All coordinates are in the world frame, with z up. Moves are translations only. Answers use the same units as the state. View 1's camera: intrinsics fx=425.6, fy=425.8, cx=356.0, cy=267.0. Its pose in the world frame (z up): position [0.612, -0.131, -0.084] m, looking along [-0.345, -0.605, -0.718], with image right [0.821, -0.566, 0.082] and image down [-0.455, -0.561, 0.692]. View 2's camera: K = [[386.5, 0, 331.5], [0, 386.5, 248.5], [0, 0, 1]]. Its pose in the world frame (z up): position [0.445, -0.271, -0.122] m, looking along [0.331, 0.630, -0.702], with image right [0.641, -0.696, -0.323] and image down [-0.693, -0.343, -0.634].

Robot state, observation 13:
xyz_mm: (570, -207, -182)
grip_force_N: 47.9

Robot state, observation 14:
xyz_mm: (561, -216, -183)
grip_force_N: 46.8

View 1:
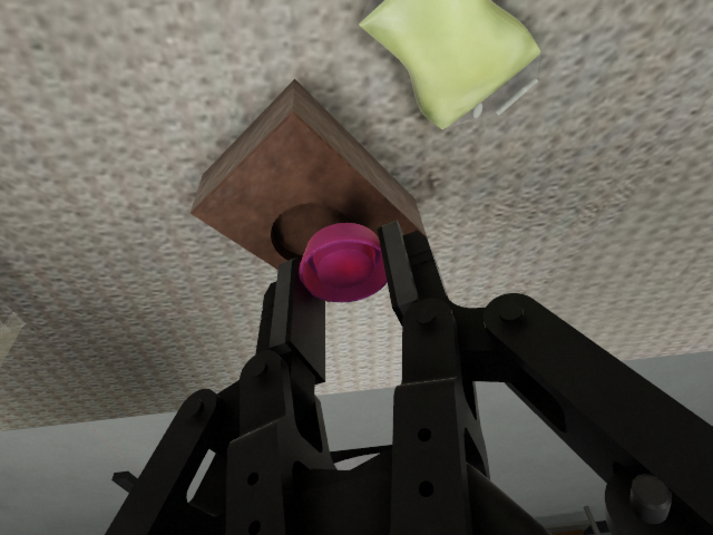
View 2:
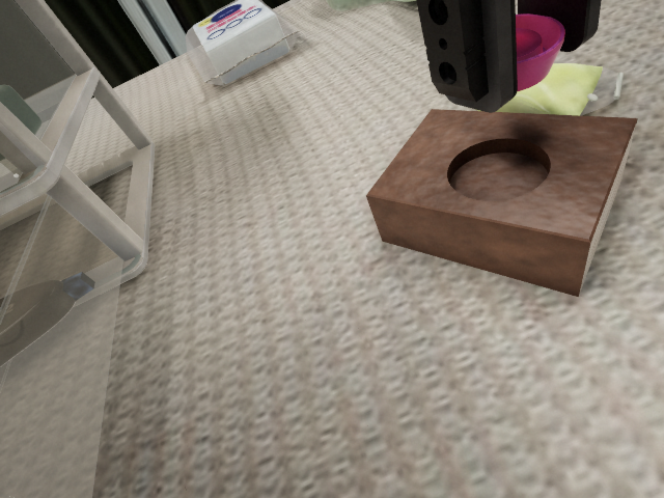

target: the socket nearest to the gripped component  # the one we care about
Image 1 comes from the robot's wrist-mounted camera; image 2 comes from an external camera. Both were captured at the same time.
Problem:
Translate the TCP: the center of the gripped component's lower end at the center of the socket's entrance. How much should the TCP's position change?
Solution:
(-17, -5, -25)
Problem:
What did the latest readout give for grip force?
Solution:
46.8 N
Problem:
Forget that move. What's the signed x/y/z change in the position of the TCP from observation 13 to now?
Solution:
(-9, -9, -1)
